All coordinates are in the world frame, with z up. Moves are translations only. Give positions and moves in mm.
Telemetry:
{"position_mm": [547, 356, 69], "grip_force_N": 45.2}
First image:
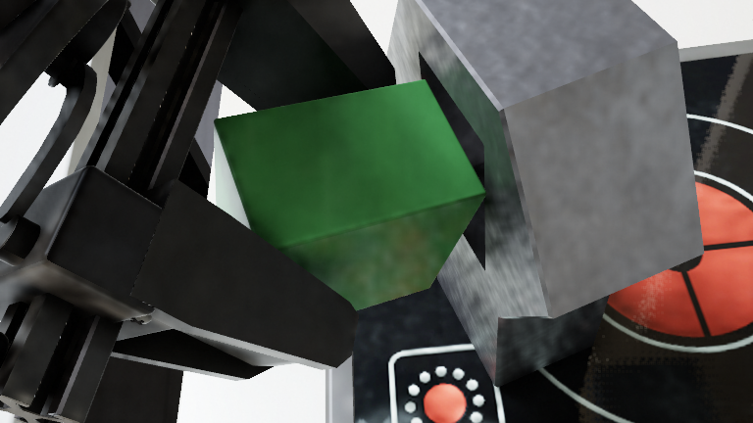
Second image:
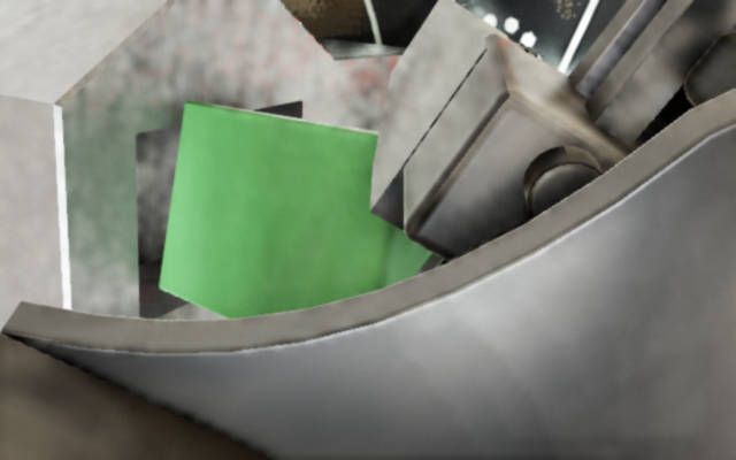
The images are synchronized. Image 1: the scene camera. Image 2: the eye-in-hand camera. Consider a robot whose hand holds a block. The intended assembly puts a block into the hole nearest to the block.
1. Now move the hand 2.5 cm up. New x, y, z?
[547, 356, 94]
